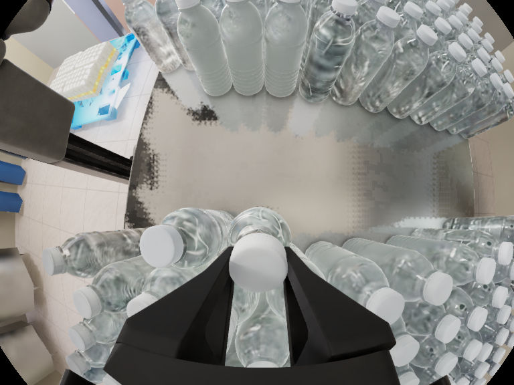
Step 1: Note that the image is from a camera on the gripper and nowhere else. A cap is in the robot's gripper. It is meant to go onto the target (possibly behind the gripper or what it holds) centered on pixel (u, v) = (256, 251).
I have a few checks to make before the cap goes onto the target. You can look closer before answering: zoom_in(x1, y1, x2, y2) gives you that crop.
zoom_in(210, 200, 310, 300)
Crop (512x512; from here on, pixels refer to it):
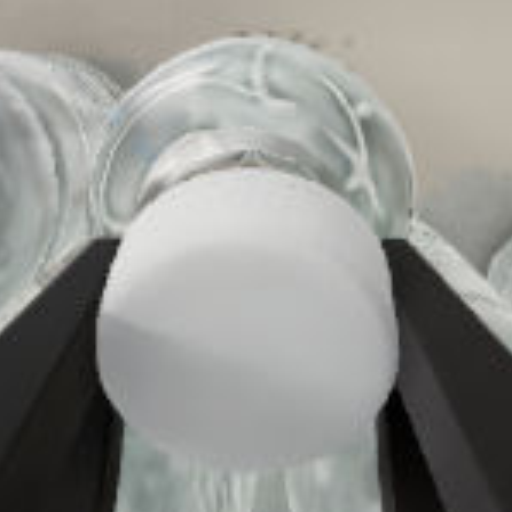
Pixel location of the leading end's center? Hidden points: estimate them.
(251, 289)
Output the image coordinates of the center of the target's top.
(239, 261)
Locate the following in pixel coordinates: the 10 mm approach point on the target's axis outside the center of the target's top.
(235, 277)
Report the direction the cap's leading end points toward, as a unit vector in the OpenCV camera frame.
[0.05, -0.23, 0.97]
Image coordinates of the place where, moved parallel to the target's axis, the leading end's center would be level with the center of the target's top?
(254, 265)
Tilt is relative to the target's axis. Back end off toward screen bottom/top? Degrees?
Toward screen bottom, 20°
